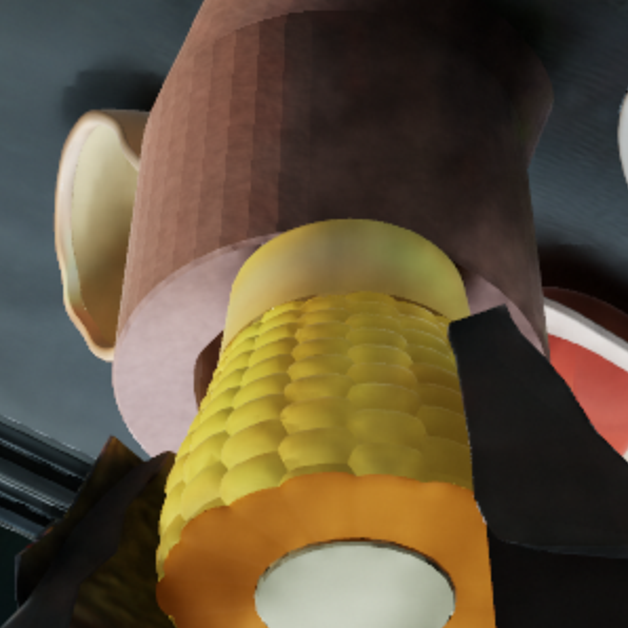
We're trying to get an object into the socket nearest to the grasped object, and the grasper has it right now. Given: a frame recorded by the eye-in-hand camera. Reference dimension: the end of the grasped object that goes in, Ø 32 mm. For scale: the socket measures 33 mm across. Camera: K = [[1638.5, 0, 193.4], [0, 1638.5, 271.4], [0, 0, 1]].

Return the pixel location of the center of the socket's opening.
(329, 392)
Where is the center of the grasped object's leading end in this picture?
(347, 301)
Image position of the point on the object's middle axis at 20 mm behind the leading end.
(350, 440)
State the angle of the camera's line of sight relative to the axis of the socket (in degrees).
49
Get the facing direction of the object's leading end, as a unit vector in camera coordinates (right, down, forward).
[0.05, -0.70, 0.71]
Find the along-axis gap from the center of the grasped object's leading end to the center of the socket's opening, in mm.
1.2
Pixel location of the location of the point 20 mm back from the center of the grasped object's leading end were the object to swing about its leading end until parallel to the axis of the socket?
(347, 439)
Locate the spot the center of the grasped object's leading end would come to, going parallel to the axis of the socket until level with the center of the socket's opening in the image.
(347, 293)
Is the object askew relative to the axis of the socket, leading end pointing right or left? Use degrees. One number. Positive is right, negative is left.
-1
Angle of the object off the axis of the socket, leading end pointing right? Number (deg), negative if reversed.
-1
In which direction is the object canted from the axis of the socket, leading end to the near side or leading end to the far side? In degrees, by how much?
0°
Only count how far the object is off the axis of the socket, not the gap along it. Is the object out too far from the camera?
No
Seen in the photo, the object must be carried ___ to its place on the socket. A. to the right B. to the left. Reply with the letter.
B
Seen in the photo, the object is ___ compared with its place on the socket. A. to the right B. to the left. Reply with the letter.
A
